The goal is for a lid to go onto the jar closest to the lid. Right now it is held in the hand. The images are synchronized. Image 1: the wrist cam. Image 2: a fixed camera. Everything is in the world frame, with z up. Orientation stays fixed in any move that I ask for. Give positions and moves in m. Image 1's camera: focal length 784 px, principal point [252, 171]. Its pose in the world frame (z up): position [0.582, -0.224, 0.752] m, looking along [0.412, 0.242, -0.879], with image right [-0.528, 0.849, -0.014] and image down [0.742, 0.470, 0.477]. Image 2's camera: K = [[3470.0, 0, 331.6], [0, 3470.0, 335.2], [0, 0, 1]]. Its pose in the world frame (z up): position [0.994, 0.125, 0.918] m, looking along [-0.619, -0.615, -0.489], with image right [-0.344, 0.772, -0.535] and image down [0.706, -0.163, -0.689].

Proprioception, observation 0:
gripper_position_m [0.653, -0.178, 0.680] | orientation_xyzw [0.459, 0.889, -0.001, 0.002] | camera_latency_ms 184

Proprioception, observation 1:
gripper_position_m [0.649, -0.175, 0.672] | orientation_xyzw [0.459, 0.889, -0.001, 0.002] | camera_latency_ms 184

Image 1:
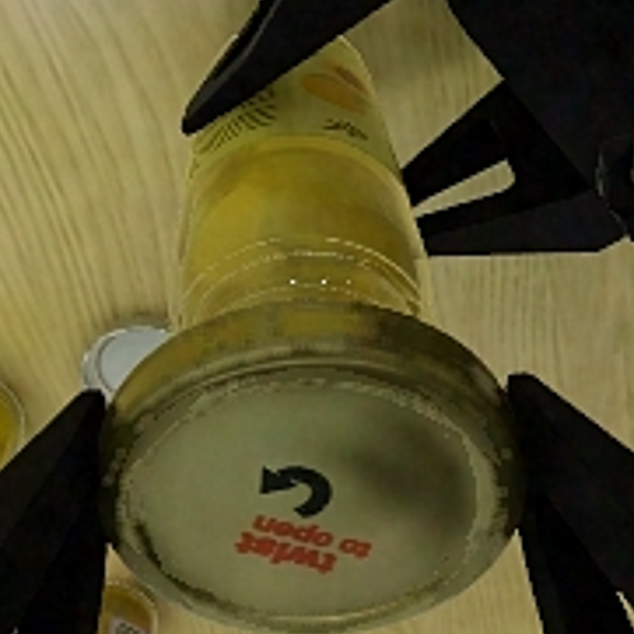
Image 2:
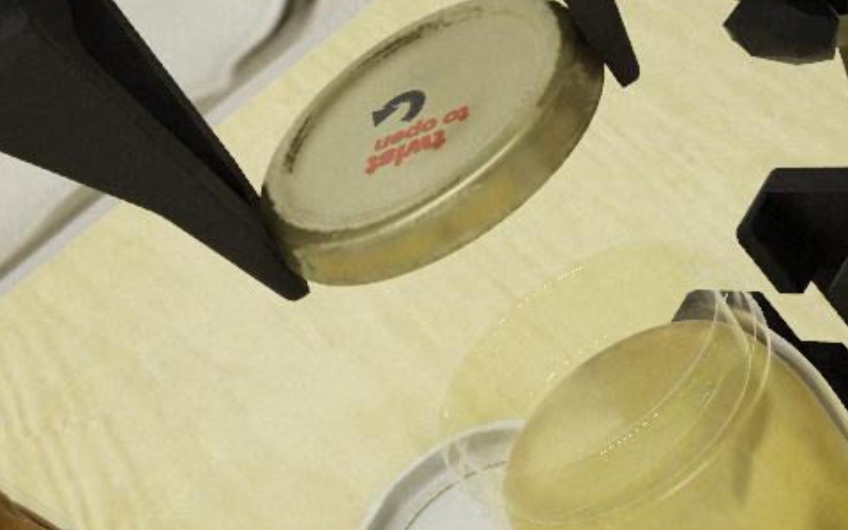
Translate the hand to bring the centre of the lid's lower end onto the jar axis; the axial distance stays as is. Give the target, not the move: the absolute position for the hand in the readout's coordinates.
[0.663, -0.164, 0.672]
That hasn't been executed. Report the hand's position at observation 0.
[0.653, -0.178, 0.680]
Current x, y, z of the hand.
[0.649, -0.175, 0.672]
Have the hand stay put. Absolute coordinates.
[0.649, -0.175, 0.672]
